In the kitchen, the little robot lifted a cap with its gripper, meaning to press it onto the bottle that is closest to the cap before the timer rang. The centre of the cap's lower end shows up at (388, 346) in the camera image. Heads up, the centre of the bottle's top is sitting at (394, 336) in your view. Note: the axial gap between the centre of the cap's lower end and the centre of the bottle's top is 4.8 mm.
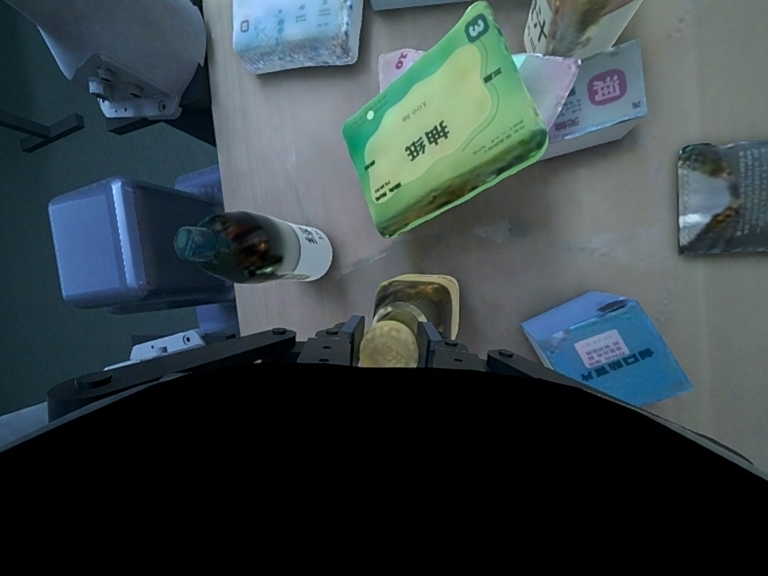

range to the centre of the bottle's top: 15.3 cm
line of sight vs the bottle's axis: 20.7°
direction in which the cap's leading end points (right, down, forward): [0.06, -0.12, 0.99]
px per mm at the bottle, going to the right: 1.7
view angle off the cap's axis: 19.4°
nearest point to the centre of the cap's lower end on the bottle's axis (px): (392, 338)
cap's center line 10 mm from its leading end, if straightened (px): (383, 351)
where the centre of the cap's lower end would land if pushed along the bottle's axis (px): (391, 343)
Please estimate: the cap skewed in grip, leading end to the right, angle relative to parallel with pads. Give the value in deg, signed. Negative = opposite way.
+1.5
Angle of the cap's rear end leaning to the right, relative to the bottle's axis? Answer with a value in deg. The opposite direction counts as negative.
+13.7
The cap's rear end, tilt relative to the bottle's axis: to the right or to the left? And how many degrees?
right, 13.7°
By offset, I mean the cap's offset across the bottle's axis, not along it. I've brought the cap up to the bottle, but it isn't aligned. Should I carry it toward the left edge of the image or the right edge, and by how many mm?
The right edge, 2 mm
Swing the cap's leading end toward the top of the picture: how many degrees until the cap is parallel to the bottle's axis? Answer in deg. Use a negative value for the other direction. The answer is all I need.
-2.7
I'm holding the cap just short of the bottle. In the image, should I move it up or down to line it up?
up
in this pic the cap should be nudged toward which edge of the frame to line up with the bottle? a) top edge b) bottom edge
a
